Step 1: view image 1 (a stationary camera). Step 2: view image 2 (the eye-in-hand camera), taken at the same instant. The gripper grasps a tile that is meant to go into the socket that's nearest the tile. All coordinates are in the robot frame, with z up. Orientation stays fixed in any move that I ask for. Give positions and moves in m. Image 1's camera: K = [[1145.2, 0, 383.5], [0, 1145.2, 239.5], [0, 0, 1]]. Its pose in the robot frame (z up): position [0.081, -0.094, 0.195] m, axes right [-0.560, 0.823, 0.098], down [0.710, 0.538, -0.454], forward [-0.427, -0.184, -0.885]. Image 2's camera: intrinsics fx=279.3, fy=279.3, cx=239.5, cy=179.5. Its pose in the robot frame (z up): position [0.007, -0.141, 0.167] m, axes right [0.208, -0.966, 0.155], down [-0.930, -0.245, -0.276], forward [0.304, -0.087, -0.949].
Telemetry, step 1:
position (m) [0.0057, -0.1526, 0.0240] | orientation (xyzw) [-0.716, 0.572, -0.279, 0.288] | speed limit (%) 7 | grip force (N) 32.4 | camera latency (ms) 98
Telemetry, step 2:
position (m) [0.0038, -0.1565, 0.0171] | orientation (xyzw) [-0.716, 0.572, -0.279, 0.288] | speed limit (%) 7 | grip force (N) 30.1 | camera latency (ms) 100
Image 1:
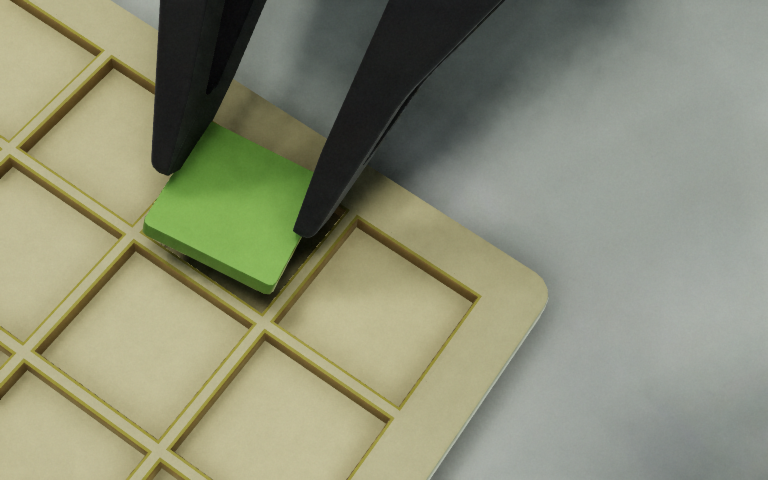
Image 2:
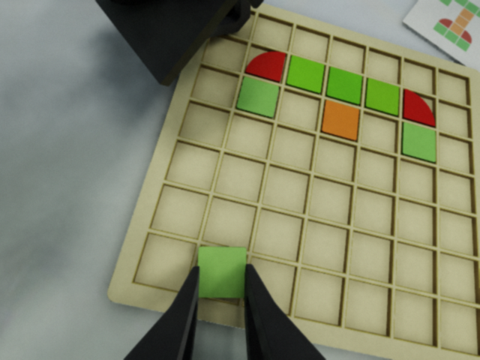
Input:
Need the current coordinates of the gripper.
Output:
[0.0038, -0.1565, 0.0171]

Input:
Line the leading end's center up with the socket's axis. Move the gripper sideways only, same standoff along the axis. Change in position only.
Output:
[-0.0020, 0.0006, 0.0000]
